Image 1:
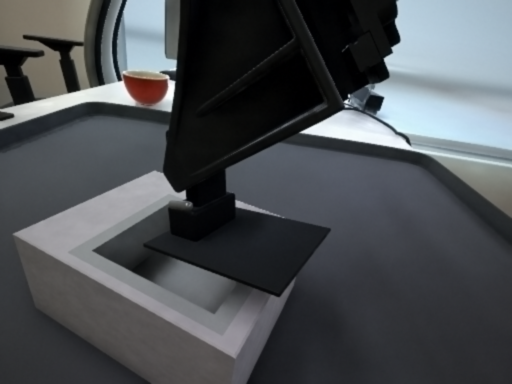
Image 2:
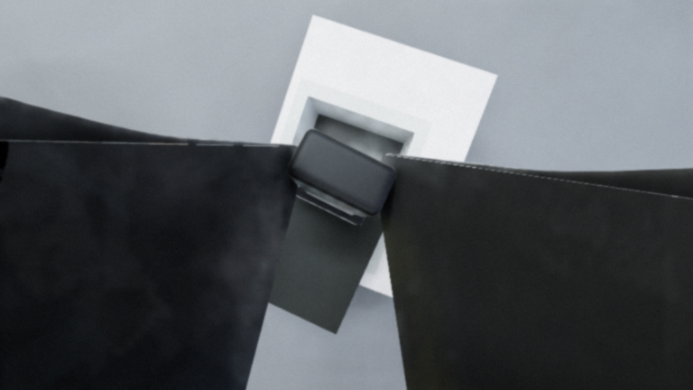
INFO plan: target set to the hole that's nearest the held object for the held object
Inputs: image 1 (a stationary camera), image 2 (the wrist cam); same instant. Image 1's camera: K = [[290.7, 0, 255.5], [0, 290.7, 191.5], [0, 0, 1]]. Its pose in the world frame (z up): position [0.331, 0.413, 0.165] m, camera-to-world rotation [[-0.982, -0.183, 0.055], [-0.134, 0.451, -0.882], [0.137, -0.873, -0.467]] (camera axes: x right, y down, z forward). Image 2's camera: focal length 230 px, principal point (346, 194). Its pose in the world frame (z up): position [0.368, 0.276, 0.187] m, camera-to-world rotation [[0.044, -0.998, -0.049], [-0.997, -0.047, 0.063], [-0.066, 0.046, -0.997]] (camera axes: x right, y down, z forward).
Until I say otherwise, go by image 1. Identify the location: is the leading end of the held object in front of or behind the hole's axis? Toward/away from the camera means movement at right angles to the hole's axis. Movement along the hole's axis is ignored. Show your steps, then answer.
Leading end at (241, 238), hole at (188, 244)
Gap along the axis ≈ 18.3 mm
Pushed straight in, it lands at (237, 266)
Its miss has a component of 19.2 px toward the viewer
Scale that way ≈ 1.25 px/mm
Offset = 19.2 / 1.25 = 15.4 mm
Answer: in front

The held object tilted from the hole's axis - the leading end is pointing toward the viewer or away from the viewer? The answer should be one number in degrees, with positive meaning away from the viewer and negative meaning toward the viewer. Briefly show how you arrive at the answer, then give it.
If it were straight, the held object would be seen about 53° from end-on
It's seen about 62° from end-on
Its tail end leans 62 - 53 = 9° away from the viewer, so its leading end points toward the viewer
Answer: -9

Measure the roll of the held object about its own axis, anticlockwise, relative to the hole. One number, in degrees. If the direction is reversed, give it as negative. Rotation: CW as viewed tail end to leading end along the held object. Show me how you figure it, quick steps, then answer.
Across its leading end, its midline runs from (187, 223) to (310, 258)
Matched to the hole, that would run from (183, 226) to (312, 254)
So it's rolled about 6° clockwise
Answer: -6

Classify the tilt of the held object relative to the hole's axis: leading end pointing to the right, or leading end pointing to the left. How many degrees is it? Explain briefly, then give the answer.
Leading end at (241, 238)
30 mm back along its center line: (240, 180)
If it were straight, that would be at (249, 185)
The difference has a component of 8.3 px to the left
At about 2.2 px/mm, that's 8.3 / 2.2 = 3.8 mm
Its tail end leans asin(3.8 / 30) = 7° that way, so its leading end points to the right
Answer: right, 7°
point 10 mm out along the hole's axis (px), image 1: (188, 230)
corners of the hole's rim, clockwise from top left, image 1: (91, 250), (172, 201), (269, 239), (214, 314)
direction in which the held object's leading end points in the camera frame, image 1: [0.00, 0.95, 0.32]
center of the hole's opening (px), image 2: (338, 177)
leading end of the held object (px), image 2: (312, 236)
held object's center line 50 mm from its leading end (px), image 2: (302, 249)
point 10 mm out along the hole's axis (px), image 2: (336, 176)
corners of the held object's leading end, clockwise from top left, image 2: (291, 146), (397, 198), (336, 333), (220, 278)
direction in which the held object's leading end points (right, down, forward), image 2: [-0.08, 0.11, 0.99]
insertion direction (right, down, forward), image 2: [0.07, -0.05, 1.00]
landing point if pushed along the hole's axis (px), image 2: (319, 229)
